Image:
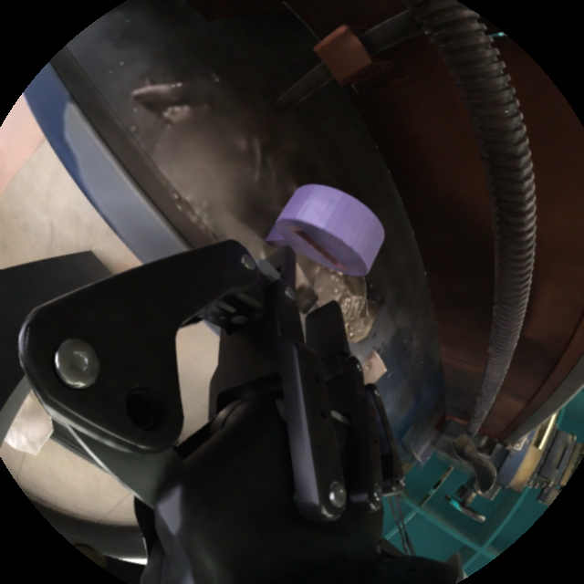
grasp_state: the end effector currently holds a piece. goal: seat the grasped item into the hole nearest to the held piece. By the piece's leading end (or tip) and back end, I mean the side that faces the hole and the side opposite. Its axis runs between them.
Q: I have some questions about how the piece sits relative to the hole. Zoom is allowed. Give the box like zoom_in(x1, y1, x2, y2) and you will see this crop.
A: zoom_in(260, 190, 390, 320)
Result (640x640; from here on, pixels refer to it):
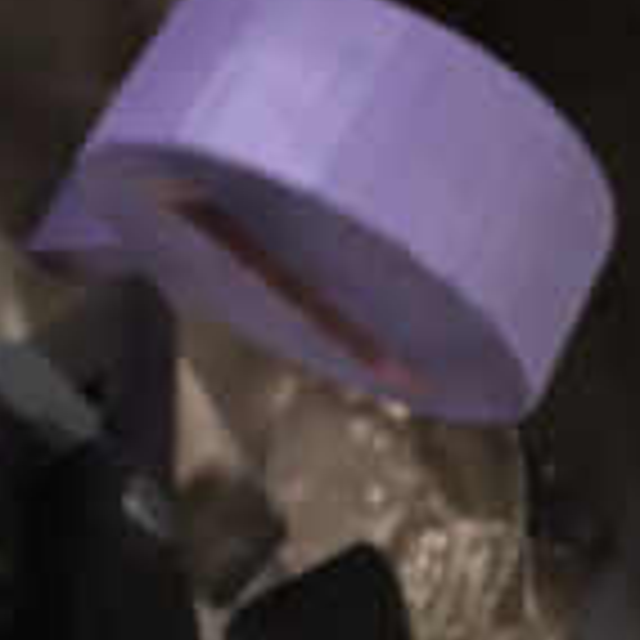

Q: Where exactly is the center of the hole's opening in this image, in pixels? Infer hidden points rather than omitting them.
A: (298, 294)

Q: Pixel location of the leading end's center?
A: (219, 435)

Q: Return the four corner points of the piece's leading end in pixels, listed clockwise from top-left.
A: (122, 317), (182, 349), (298, 532), (247, 499)

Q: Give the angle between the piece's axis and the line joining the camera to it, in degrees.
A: 77.2°

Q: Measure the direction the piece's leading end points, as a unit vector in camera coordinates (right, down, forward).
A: [0.64, -0.75, 0.14]

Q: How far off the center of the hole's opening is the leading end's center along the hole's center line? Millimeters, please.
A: 21.3 mm

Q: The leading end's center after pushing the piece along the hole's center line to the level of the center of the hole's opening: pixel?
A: (308, 275)

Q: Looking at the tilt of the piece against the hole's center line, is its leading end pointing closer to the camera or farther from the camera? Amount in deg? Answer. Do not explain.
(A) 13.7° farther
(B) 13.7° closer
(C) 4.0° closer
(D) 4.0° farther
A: D

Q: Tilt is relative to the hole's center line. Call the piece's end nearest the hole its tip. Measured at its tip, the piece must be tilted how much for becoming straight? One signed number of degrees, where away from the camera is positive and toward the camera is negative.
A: -4.0°

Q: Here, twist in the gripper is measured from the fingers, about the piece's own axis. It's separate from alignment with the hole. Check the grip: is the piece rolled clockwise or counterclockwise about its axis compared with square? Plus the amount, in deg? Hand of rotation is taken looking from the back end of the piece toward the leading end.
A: clockwise, 24.5°

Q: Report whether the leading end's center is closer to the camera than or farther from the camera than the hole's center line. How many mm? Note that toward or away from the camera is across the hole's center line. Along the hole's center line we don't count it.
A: closer, 8.5 mm

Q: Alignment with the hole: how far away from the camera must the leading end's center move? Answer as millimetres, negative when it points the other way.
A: 8.5

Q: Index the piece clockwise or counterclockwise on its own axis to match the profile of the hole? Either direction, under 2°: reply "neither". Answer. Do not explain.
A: counterclockwise

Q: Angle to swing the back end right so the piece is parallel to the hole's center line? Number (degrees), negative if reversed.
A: 11.1

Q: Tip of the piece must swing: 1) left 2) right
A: 1
